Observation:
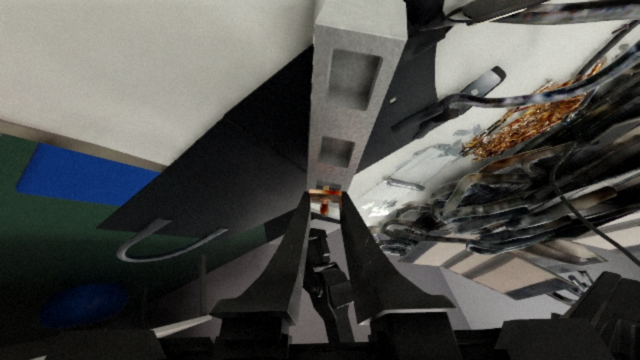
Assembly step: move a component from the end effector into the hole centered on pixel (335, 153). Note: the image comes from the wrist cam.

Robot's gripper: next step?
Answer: Tilt the component's tail end 8 deg left and 15 deg towards the camera, pivoting on its leading end. Roll it 6 deg clockwise, as seen from its tail end. Move the component 1 mm right and 18 mm towards the camera. Then guide it straight in.
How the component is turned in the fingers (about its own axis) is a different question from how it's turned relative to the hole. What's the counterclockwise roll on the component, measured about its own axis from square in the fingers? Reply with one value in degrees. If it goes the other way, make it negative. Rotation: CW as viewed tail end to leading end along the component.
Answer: 5
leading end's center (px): (326, 186)
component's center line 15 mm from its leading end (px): (324, 209)
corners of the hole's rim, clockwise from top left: (320, 134), (356, 142), (347, 168), (317, 162)
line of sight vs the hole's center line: 50 deg
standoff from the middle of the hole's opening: 15 mm
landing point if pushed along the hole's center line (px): (330, 169)
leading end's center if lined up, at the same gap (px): (331, 171)
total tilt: 17 deg
